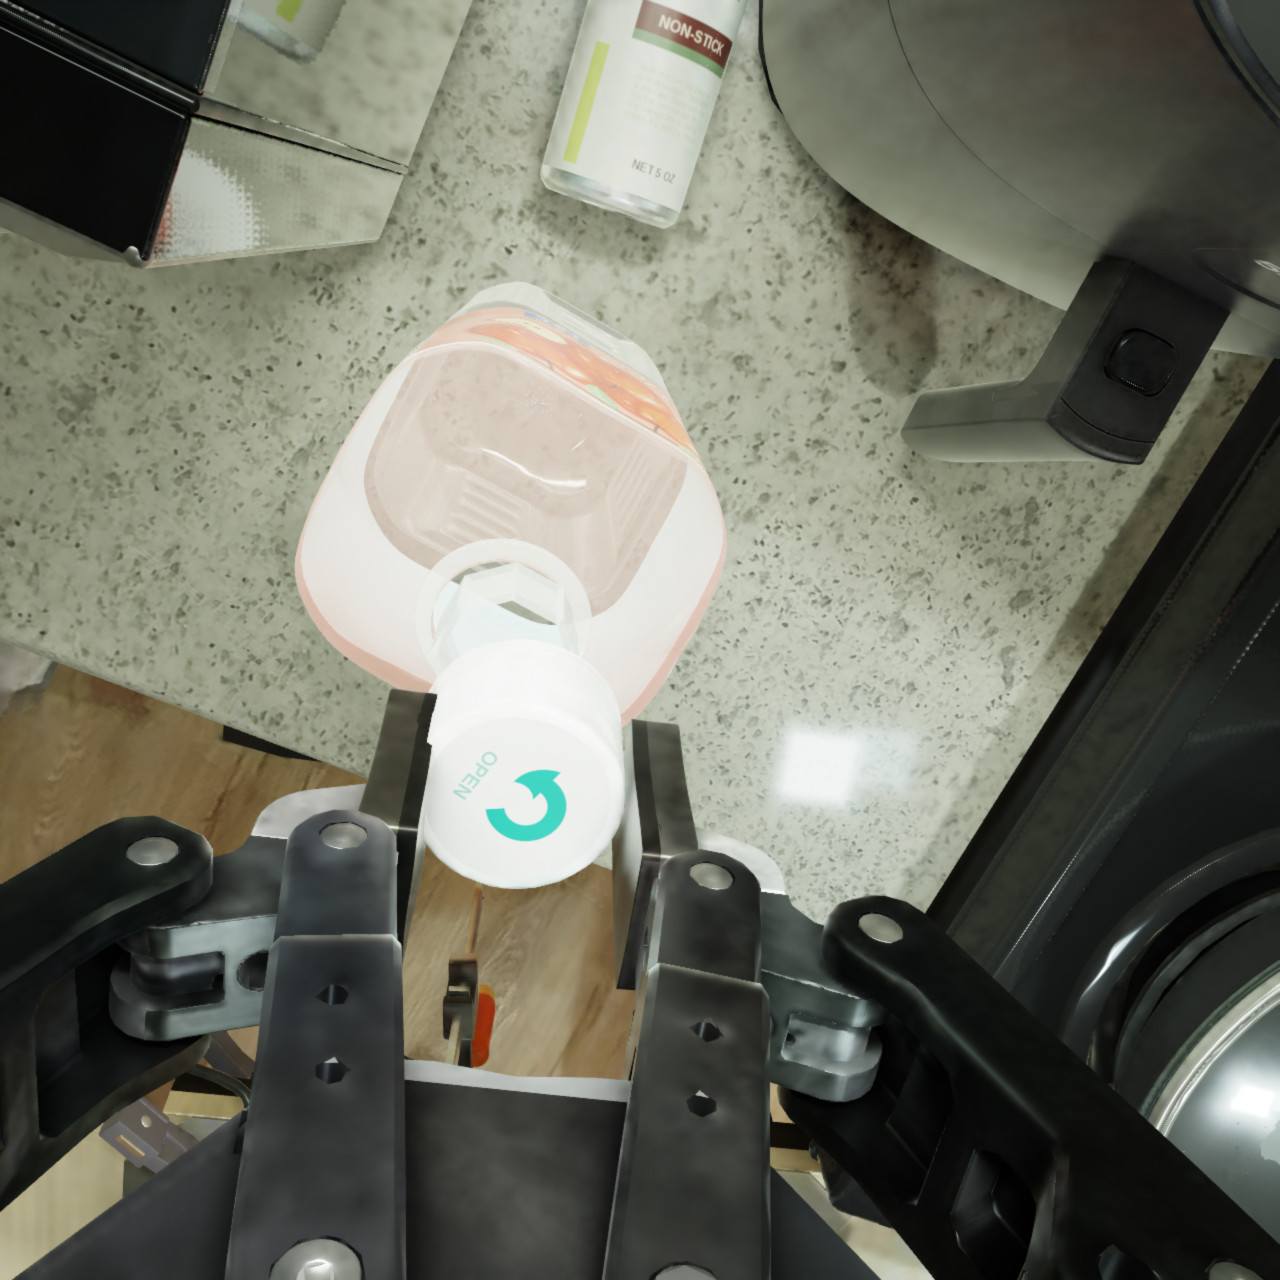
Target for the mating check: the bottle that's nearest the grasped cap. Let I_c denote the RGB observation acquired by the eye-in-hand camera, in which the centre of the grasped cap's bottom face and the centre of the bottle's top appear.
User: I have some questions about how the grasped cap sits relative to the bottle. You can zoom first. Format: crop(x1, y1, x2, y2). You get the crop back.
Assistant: crop(360, 560, 750, 950)
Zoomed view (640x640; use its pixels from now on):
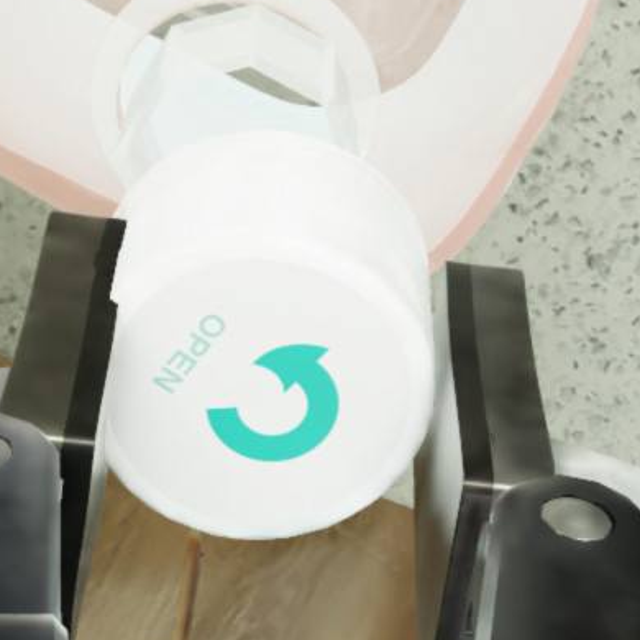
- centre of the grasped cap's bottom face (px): (266, 276)
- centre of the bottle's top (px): (238, 169)
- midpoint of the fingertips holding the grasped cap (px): (278, 327)
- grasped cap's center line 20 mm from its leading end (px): (258, 377)
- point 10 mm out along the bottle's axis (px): (233, 207)
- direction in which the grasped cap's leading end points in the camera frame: [-0.06, -0.36, 0.93]
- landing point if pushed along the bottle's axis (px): (271, 206)

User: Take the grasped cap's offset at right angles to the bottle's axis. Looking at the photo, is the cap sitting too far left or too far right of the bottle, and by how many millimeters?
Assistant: Too far right, 3.7 mm

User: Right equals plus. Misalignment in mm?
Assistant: 3.7 mm

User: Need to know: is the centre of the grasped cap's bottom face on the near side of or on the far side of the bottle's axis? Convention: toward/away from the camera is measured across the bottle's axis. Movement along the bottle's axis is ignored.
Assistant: far side

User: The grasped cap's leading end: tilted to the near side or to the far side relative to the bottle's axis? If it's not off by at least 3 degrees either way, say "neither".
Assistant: neither

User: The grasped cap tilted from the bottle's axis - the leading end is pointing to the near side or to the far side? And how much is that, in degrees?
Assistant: near side, 1 degree
